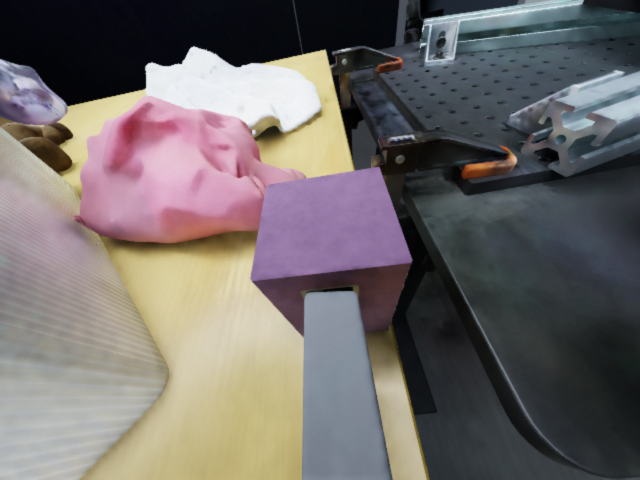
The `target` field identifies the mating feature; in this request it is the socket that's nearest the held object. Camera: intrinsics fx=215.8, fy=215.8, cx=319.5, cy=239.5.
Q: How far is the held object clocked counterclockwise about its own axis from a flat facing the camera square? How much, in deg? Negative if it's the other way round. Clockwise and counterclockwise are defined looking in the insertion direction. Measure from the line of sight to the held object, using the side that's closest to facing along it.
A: +3
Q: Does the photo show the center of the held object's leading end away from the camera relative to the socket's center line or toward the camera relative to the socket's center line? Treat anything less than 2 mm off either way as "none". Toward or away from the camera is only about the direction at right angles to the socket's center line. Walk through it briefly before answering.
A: Leading end at [330, 296], socket at [330, 293]
Gap along the axis ≈ 5.6 mm
Pushed straight in, it lands at [329, 280]
Its miss has a component of 13.6 px toward the camera
Scale that way ≈ 1.22 px/mm
Offset = 13.6 / 1.22 = 11.1 mm
Final answer: Toward
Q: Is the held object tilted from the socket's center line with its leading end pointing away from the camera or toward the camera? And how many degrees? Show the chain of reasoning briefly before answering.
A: If it were straight, the held object would be seen about 67° from end-on
It's seen about 58° from end-on
Its rear end leans 67 - 58 = 9° toward the camera, so its leading end points away from the camera
Final answer: 9 deg away
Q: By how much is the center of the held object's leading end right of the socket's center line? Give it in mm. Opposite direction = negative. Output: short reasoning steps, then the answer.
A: Leading end at [330, 296], socket at [330, 293]
Gap along the axis ≈ 5.6 mm
Pushed straight in, it lands at [329, 280]
Its miss has a component of 0.1 px left
Scale that way ≈ 2.83 px/mm
Offset = 0.1 / 2.83 = 0.0 mm
Final answer: 0.0
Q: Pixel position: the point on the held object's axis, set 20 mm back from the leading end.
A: [336, 366]
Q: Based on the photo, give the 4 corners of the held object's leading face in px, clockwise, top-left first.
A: [304, 291], [354, 286], [355, 300], [308, 305]
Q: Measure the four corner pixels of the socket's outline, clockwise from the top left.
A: [305, 291], [353, 286], [353, 295], [310, 300]
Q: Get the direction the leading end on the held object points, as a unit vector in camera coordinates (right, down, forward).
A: [-0.03, -0.68, 0.73]
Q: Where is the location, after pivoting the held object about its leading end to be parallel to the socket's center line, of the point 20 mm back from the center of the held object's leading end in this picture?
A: [336, 369]
